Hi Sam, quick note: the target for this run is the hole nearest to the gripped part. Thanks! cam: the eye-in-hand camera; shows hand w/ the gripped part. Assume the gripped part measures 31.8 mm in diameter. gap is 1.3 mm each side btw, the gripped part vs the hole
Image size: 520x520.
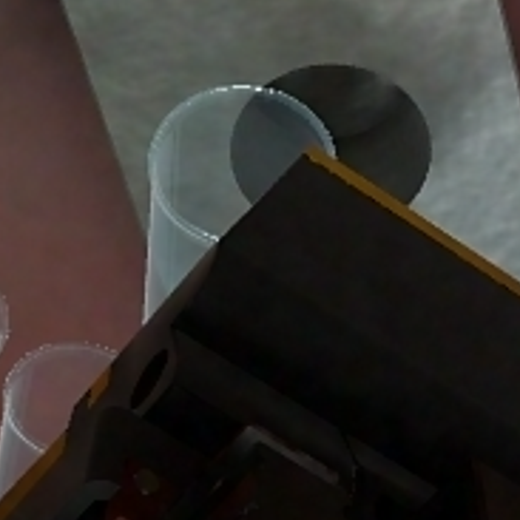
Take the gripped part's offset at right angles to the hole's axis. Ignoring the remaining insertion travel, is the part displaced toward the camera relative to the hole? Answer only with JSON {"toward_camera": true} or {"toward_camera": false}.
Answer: {"toward_camera": false}

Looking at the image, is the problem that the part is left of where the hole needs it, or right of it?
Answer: It's left of it.
